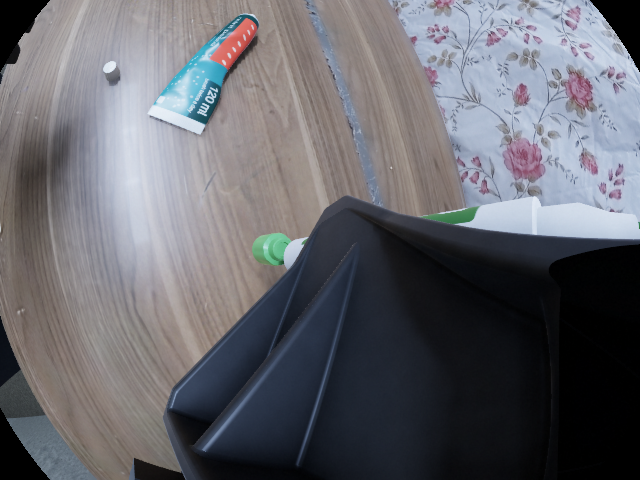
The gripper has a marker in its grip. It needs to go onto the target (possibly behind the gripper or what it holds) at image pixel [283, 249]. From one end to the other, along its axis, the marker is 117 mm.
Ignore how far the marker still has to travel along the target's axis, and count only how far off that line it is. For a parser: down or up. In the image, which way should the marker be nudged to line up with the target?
up
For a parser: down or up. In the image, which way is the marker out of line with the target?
down
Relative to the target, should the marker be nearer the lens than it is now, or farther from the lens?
Nearer
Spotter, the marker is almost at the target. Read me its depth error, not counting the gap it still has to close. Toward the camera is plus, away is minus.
-4 mm
